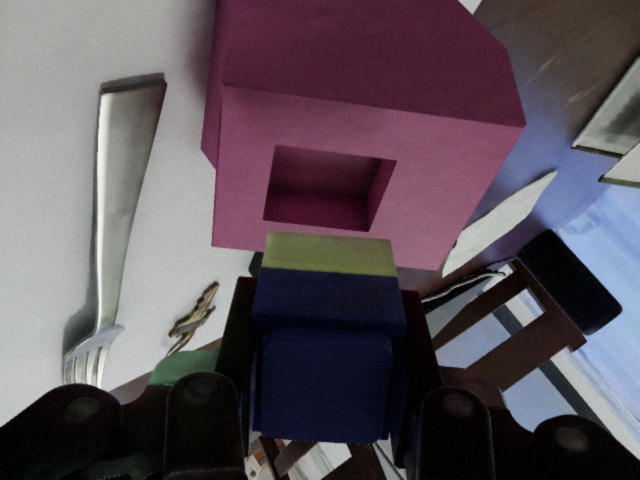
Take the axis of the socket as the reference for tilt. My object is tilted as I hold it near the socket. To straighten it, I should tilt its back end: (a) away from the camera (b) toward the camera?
a

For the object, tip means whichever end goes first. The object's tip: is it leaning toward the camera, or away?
away

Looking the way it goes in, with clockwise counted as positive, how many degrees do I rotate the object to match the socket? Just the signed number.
+6

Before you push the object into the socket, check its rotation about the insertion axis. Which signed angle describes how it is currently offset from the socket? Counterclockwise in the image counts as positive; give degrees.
+6°

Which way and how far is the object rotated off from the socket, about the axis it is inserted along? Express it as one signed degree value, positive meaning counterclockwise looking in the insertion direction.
+6°

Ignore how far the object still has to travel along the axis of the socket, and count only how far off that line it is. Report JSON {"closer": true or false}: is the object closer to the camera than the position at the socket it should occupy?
{"closer": false}

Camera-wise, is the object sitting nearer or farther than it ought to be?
farther

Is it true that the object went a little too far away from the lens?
Yes
